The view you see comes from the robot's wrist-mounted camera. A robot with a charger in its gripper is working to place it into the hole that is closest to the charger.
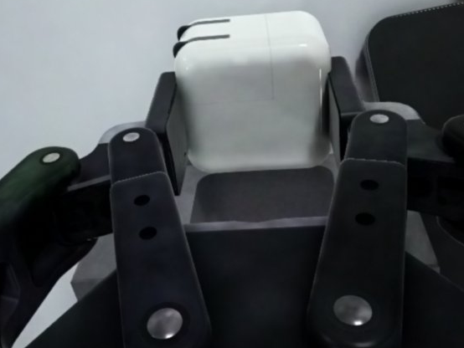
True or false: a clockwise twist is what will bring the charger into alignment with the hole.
True

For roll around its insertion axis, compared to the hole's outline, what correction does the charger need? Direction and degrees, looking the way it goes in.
Clockwise 3°

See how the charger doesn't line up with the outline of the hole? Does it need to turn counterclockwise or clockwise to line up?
clockwise

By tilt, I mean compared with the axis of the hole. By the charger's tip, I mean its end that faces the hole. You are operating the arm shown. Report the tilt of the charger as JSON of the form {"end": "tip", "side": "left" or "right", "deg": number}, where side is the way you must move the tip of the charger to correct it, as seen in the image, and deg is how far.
{"end": "tip", "side": "right", "deg": 4}

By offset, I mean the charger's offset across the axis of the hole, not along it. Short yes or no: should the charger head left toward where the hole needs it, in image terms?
Yes

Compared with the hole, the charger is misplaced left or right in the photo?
Right

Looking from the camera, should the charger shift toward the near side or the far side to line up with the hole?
Near side

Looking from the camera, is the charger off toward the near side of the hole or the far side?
Far side
